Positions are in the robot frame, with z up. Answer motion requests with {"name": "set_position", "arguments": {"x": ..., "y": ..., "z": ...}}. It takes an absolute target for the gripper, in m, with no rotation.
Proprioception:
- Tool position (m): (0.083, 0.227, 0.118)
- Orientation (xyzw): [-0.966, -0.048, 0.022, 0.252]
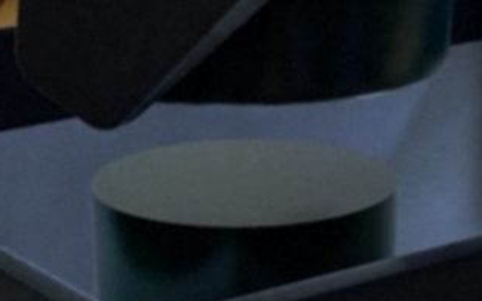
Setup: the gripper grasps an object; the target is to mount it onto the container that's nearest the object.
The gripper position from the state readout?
(0.083, 0.227, 0.118)

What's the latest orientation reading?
[-0.966, -0.048, 0.022, 0.252]

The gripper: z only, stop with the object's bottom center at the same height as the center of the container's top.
{"name": "set_position", "arguments": {"x": 0.083, "y": 0.227, "z": 0.105}}

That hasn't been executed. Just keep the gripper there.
{"name": "set_position", "arguments": {"x": 0.083, "y": 0.227, "z": 0.118}}
